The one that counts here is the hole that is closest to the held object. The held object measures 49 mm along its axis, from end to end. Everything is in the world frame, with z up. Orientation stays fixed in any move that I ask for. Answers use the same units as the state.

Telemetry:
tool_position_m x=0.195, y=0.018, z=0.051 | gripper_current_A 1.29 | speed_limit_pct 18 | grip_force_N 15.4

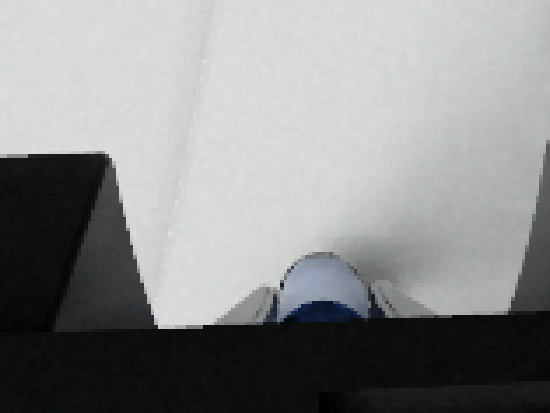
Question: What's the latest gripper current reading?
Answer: 1.29 A
